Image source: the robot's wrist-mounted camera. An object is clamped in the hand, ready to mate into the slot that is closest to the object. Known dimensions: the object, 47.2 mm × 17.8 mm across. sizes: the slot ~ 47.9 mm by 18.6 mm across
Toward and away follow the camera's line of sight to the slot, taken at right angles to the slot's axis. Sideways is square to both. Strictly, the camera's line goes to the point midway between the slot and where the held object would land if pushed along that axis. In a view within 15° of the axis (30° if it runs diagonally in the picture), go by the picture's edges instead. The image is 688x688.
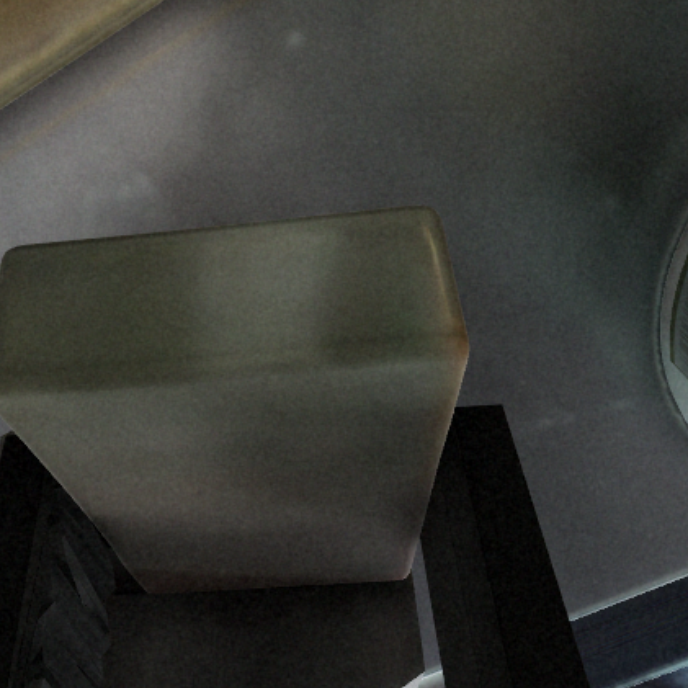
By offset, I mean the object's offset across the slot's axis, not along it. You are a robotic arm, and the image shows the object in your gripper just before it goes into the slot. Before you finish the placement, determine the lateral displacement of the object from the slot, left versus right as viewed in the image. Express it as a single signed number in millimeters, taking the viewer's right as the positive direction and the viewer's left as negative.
+14.2 mm
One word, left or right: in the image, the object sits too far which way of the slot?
right
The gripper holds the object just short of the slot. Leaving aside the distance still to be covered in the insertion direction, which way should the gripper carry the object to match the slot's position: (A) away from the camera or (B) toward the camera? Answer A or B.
A
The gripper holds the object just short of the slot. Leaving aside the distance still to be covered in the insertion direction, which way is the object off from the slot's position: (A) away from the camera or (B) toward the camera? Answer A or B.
B
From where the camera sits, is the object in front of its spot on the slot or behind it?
in front
